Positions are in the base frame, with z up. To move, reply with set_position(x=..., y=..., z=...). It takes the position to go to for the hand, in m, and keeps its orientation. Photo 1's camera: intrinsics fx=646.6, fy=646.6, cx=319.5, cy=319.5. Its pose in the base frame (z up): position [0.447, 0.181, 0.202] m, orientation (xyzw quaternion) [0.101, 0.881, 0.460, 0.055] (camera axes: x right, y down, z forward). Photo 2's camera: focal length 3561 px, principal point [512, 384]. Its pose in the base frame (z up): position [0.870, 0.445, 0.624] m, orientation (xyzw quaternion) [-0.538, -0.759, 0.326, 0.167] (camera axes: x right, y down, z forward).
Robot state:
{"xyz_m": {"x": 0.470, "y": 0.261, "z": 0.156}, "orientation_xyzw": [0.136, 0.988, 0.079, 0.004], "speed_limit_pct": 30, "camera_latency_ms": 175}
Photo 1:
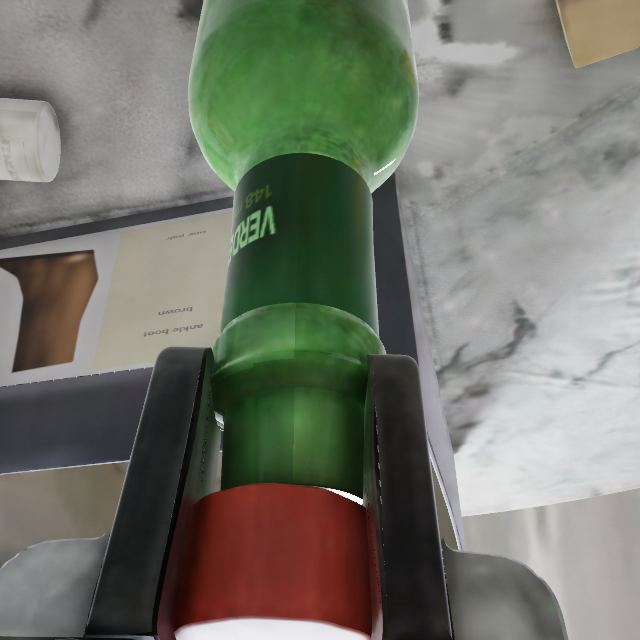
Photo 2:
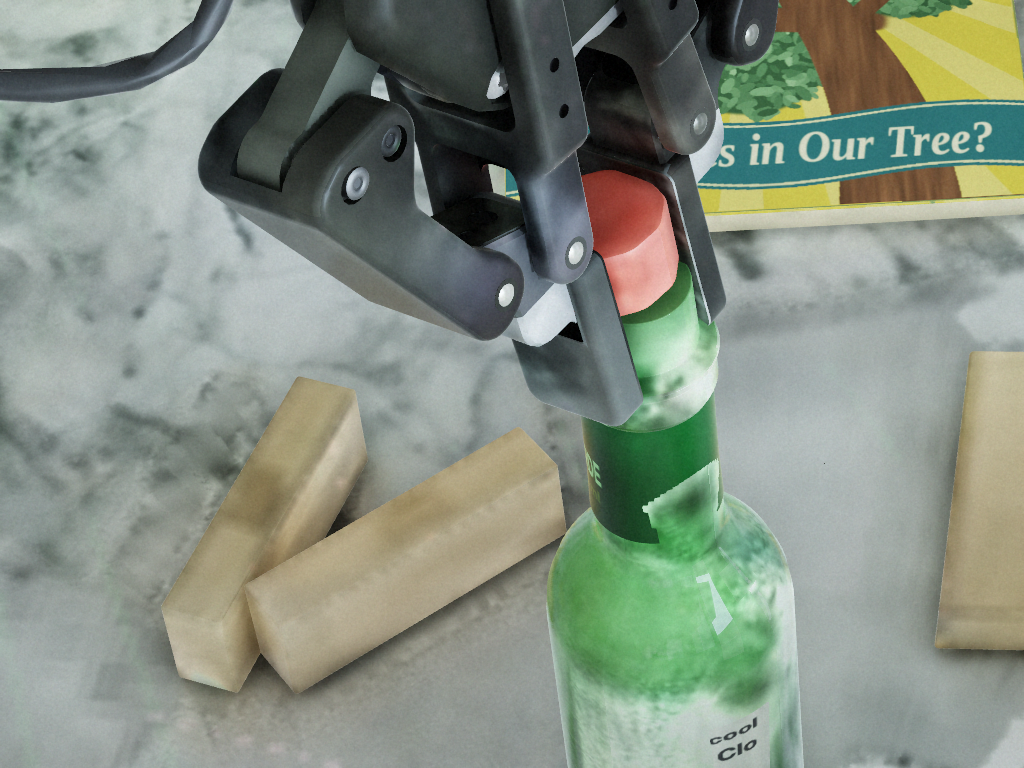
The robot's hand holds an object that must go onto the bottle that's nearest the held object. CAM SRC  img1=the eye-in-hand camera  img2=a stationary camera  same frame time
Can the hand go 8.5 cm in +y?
set_position(x=0.470, y=0.346, z=0.156)
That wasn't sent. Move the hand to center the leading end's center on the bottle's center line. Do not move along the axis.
set_position(x=0.469, y=0.264, z=0.156)
